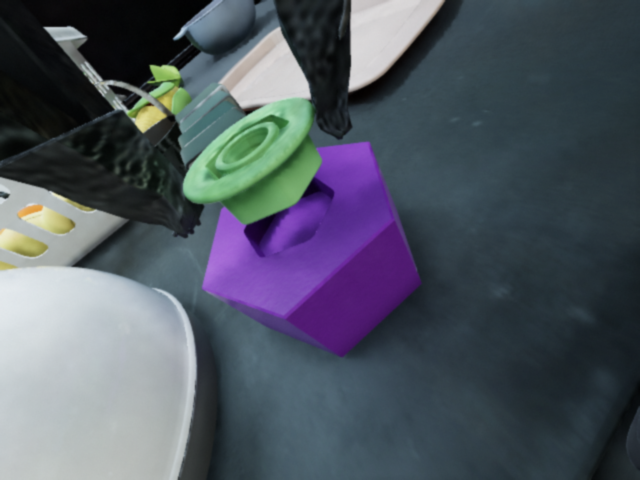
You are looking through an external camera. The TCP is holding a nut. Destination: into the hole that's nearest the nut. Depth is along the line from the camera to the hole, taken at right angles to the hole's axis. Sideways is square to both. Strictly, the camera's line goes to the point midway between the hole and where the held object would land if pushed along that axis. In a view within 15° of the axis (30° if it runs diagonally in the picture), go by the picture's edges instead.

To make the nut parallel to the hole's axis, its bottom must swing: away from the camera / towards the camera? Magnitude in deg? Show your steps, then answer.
If it were straight, the nut would be seen about 60° from end-on
It's seen about 63° from end-on
Its rear end leans 63 - 60 = 3° away from the camera, so its bottom points towards the camera
So: 3° away
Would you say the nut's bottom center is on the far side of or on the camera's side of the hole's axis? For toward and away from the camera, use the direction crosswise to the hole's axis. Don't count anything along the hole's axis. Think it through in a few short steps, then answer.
Bottom at (275, 185), hole at (286, 212)
Gap along the axis ≈ 10.3 mm
Pushed straight in, it lands at (295, 210)
Its miss has a component of 4.4 px towards the camera
Scale that way ≈ 2.11 px/mm
Offset = 4.4 / 2.11 = 2.1 mm
So: camera's side
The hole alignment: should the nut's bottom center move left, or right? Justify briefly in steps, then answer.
Bottom at (275, 185), hole at (286, 212)
Gap along the axis ≈ 10.3 mm
Pushed straight in, it lands at (295, 210)
Its miss has a component of 8.3 px right
Scale that way ≈ 3.54 px/mm
Offset = 8.3 / 3.54 = 2.3 mm
So: left
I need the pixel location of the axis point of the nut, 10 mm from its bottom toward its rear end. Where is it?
(251, 153)
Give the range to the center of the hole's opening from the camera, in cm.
8.0 cm
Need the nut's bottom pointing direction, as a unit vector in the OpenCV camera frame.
[0.44, 0.60, 0.66]
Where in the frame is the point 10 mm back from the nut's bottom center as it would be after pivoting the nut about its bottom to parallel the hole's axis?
(250, 154)
